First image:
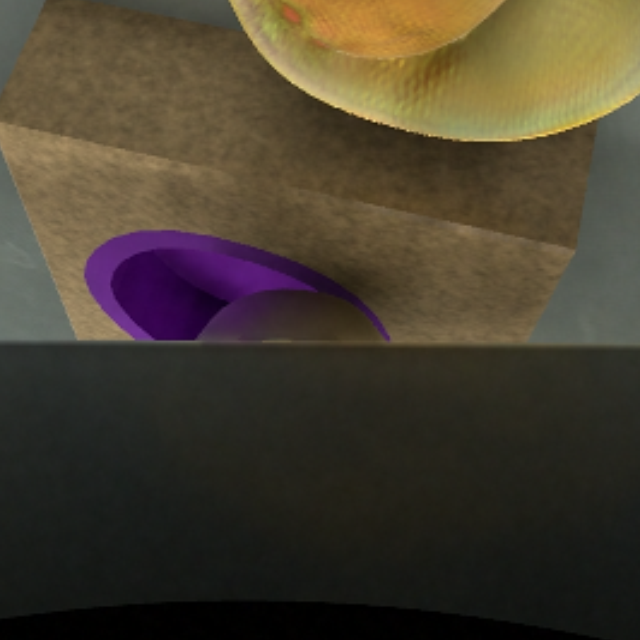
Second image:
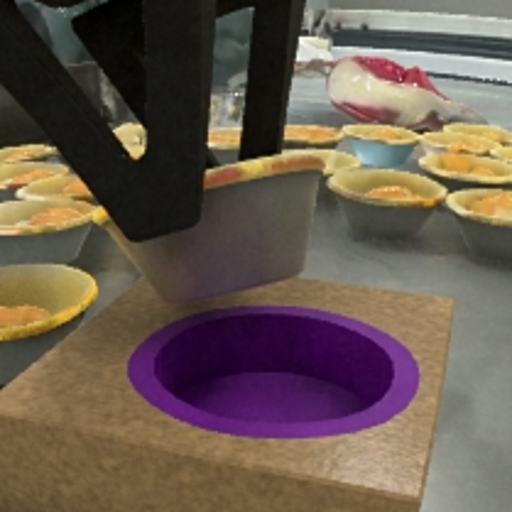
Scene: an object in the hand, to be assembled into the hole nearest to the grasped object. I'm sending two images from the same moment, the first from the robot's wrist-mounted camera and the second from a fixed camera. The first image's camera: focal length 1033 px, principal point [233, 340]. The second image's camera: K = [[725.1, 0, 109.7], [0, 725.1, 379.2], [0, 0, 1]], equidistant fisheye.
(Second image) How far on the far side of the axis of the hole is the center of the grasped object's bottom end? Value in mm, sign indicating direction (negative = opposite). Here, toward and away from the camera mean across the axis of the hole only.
15.7
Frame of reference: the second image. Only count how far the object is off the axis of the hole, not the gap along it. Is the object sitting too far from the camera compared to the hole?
Yes
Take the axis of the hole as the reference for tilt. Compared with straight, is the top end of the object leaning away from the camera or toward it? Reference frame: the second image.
Away
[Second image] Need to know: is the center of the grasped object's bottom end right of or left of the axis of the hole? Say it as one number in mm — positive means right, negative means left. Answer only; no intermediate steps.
-8.4
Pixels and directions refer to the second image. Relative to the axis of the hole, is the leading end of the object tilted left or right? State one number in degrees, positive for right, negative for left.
14
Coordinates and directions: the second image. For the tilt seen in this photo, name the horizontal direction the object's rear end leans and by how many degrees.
Left, 14°
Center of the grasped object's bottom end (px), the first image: [288, 353]
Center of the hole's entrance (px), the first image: [234, 322]
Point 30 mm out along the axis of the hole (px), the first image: [186, 471]
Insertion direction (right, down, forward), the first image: [0.28, -0.87, 0.40]
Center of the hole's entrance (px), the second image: [274, 361]
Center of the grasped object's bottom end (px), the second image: [235, 291]
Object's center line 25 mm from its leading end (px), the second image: [207, 181]
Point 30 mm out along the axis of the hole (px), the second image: [276, 218]
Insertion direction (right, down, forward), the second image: [0.08, 0.88, 0.47]
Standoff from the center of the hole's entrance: 9.1 mm
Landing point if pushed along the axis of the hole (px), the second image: [235, 328]
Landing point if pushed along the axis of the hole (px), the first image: [302, 307]
